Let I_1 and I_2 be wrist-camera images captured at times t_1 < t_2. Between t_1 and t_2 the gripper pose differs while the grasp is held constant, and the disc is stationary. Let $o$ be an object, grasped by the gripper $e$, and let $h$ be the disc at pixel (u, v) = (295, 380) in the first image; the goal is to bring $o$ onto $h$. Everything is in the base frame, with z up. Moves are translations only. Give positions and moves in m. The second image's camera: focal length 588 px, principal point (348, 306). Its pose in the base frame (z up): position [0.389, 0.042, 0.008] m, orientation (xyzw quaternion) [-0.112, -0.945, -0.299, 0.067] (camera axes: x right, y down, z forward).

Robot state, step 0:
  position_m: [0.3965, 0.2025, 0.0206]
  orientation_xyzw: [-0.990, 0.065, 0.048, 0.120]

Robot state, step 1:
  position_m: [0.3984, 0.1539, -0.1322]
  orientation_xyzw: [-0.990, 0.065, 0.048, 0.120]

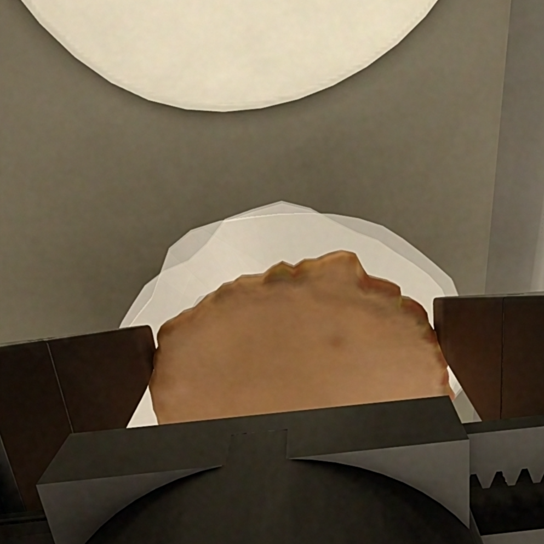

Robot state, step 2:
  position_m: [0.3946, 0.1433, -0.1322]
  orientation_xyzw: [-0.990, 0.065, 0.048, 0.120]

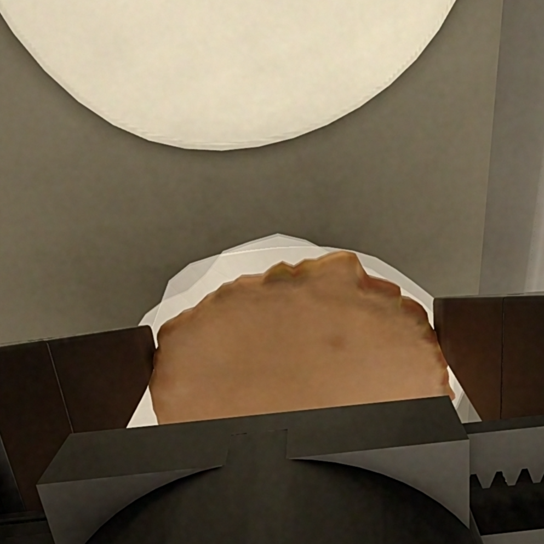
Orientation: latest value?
[-0.990, 0.065, 0.048, 0.120]
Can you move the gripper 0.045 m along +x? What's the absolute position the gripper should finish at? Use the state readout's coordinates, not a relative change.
[0.4396, 0.1433, -0.1322]
